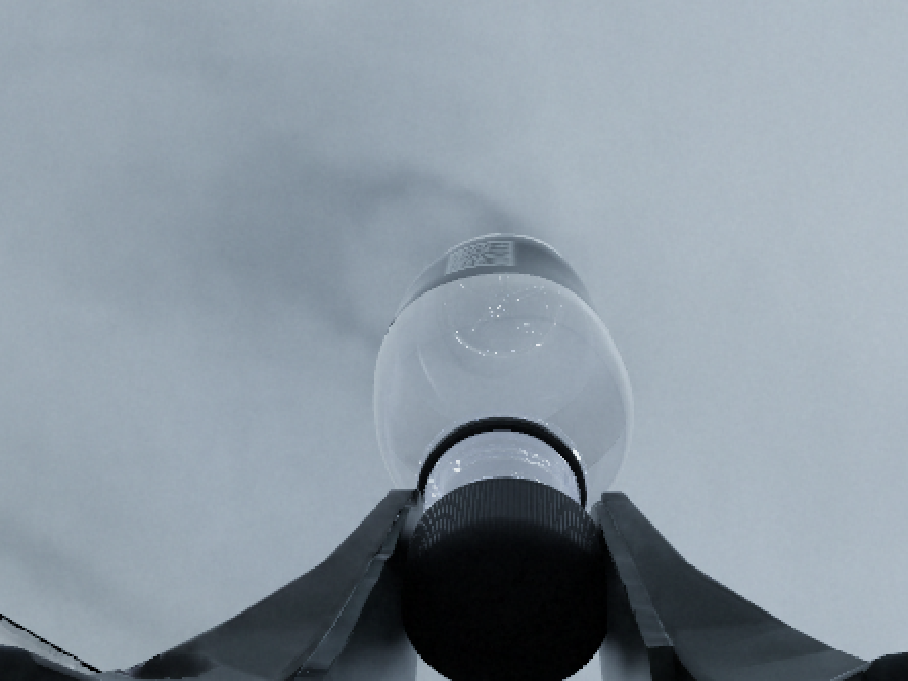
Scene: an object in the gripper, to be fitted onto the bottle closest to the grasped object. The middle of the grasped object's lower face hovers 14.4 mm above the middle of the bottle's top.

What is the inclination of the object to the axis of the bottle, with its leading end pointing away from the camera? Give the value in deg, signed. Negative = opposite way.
0
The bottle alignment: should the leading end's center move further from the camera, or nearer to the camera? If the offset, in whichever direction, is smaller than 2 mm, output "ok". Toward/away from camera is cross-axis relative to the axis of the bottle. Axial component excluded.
Further
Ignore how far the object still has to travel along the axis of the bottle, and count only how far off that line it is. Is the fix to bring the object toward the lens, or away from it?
Away from the lens, 3.2 mm.
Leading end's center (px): (506,564)
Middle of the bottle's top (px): (502,537)
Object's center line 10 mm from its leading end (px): (506,600)
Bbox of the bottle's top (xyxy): [428, 470, 576, 598]
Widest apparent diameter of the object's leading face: 198 px
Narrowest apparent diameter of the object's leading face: 167 px
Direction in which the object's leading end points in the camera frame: [-0.04, -0.23, 0.97]
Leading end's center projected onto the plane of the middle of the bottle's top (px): (505,520)
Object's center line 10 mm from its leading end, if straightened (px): (507,600)
